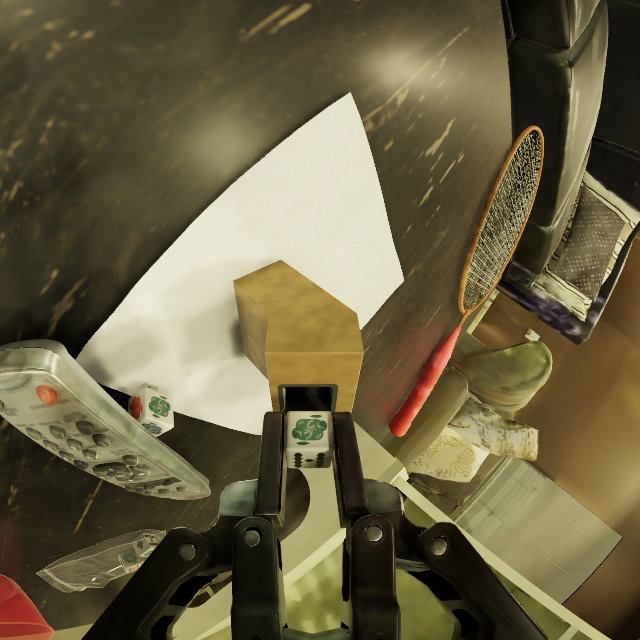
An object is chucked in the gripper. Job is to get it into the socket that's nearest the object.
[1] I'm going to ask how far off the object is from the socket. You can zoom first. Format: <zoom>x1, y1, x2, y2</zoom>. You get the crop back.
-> <zoom>230, 360, 380, 510</zoom>
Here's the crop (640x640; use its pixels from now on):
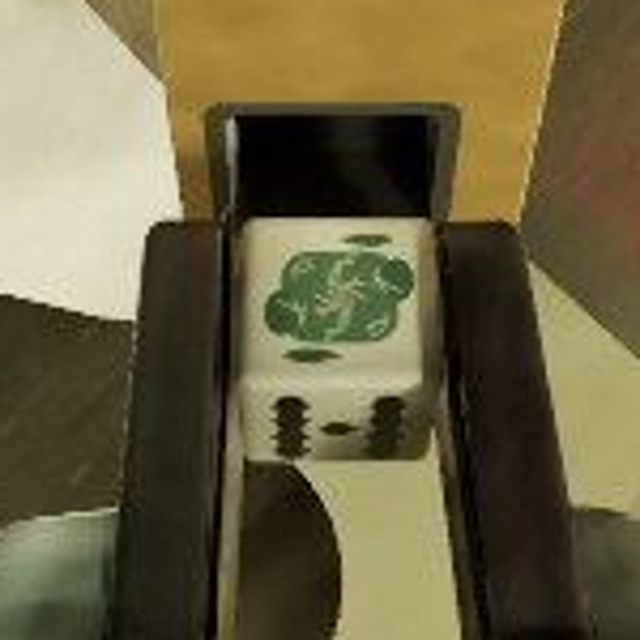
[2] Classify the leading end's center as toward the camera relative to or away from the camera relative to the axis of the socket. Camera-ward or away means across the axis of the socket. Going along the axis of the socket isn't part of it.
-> toward
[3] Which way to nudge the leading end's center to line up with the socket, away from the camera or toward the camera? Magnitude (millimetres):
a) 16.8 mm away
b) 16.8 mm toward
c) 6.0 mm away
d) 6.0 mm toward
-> c
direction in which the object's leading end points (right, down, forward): [-0.04, -0.66, 0.75]
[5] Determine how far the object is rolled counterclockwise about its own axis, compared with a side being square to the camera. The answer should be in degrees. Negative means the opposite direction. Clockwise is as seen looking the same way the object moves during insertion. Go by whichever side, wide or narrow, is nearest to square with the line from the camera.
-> -2
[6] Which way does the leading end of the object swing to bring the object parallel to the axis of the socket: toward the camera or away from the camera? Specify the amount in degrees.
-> toward, 2 degrees
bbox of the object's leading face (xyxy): [242, 211, 436, 306]
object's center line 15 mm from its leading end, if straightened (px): [340, 419]
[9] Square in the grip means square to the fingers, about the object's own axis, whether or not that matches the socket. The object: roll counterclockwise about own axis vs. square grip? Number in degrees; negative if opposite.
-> -1
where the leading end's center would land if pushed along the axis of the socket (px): [334, 139]
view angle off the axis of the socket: 57 degrees
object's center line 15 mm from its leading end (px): [340, 416]
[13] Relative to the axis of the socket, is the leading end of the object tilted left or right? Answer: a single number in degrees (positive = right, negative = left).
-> 0
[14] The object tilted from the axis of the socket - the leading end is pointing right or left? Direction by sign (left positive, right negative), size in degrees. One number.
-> 0
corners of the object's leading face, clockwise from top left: [242, 211], [436, 211], [421, 306], [246, 306]
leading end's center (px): [336, 261]
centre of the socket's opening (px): [332, 175]
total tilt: 2 degrees
